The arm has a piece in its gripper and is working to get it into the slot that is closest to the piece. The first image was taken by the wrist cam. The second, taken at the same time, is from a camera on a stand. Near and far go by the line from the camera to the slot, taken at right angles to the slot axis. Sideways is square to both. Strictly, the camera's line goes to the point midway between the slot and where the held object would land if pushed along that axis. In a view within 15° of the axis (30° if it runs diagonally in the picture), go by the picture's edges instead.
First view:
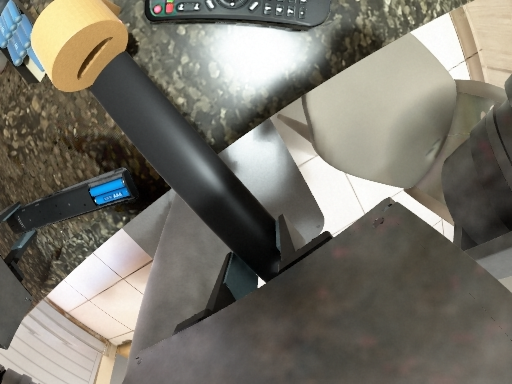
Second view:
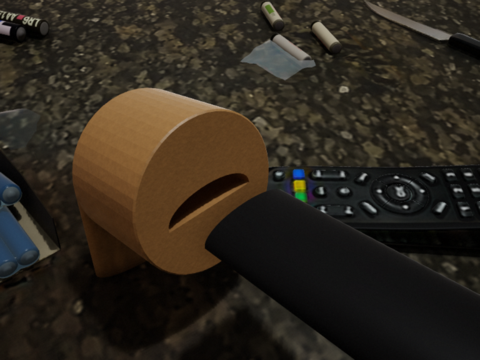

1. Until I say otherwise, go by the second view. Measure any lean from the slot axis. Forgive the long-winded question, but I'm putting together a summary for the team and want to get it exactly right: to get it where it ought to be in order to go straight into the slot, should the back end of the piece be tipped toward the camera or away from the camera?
Toward
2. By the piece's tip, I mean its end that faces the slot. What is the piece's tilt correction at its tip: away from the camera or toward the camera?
The tip needs 2.3° away from the camera.
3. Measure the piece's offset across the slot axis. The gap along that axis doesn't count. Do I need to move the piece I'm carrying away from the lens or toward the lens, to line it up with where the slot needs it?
I need to move it toward the lens.
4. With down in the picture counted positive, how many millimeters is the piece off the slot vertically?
-0.7 mm
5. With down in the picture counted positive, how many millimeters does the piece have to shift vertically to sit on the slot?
0.7 mm
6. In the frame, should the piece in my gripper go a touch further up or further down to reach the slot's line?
down
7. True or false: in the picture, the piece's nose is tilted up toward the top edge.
True
